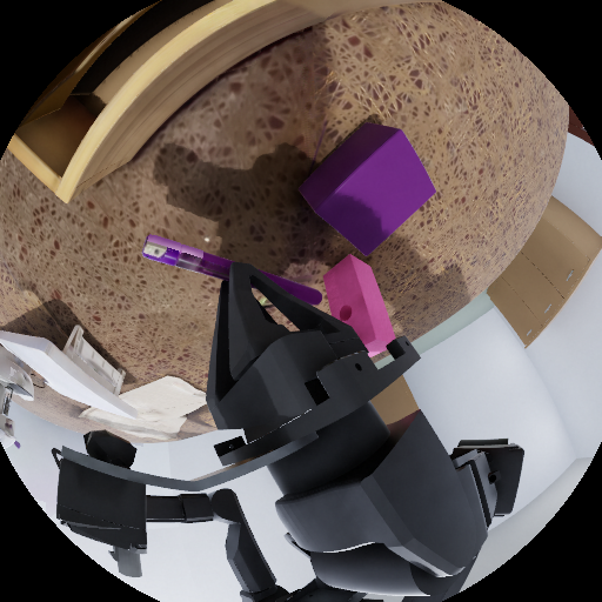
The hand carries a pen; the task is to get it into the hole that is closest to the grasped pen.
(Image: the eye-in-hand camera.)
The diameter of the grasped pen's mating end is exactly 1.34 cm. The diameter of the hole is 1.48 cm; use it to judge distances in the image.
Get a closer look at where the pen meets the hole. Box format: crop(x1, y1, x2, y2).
crop(240, 250, 360, 370)
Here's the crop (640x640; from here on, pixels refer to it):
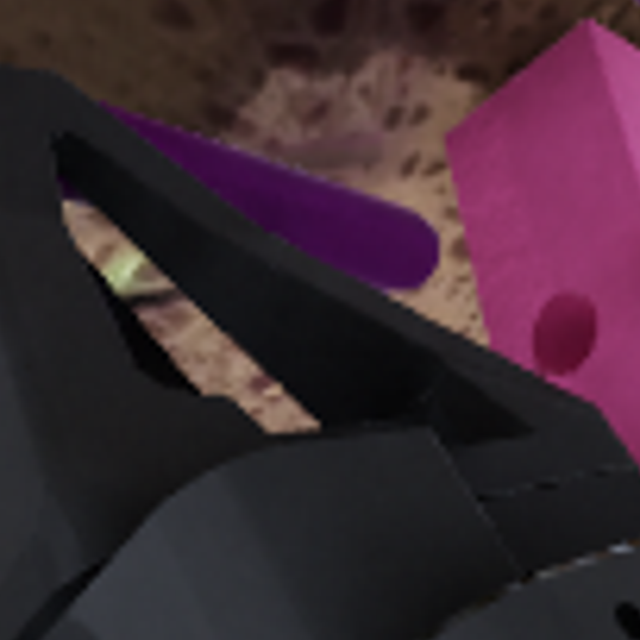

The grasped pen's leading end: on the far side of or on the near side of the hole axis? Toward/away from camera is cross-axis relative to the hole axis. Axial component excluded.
Far side

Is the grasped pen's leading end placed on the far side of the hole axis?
Yes

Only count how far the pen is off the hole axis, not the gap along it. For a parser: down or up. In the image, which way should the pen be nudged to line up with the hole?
down

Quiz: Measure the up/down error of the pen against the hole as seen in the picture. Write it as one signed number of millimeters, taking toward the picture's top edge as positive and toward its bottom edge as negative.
+3.7 mm

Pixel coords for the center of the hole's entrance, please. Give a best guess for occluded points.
[563, 333]

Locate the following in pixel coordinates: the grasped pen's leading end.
[415, 255]

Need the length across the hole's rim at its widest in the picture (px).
88 px

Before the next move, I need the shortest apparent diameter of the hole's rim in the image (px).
63 px

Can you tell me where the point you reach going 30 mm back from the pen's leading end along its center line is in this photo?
[259, 206]

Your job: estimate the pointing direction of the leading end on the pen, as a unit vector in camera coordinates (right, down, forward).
[0.76, 0.22, 0.61]

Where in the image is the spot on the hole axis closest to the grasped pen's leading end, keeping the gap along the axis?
[428, 286]

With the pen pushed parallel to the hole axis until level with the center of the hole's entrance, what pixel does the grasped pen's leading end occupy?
[549, 304]
